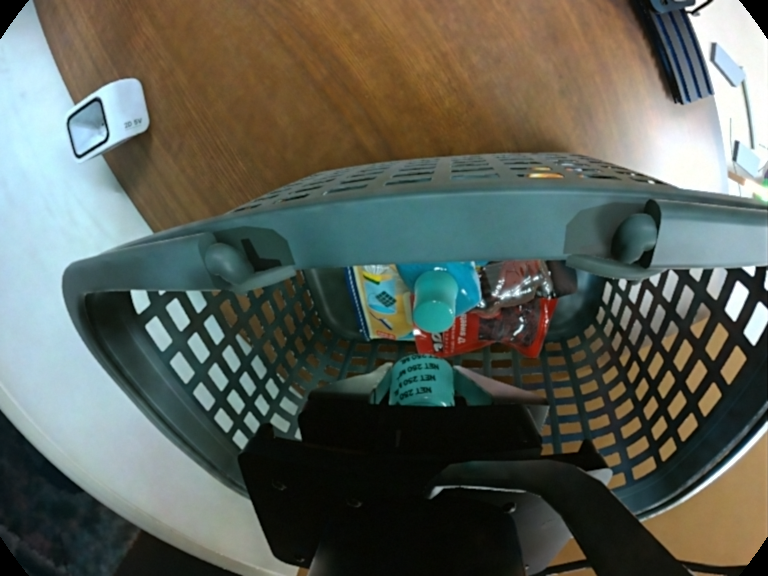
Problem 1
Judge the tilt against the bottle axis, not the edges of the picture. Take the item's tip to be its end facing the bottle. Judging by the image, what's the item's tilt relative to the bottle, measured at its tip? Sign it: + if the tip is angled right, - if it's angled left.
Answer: -5°

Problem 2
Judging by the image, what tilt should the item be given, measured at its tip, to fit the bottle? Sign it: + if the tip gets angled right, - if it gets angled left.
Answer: 5°

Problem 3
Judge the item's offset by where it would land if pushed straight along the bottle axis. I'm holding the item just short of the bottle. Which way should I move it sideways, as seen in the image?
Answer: Right.

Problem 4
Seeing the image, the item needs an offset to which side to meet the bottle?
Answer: The right

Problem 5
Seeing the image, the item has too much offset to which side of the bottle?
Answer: The left

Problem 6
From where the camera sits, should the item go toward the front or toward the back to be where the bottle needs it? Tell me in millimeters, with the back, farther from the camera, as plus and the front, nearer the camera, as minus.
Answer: -16.6 mm

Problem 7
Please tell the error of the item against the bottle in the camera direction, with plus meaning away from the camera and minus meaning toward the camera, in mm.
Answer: +16.6 mm

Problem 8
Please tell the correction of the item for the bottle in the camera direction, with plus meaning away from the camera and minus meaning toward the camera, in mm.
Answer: -16.6 mm
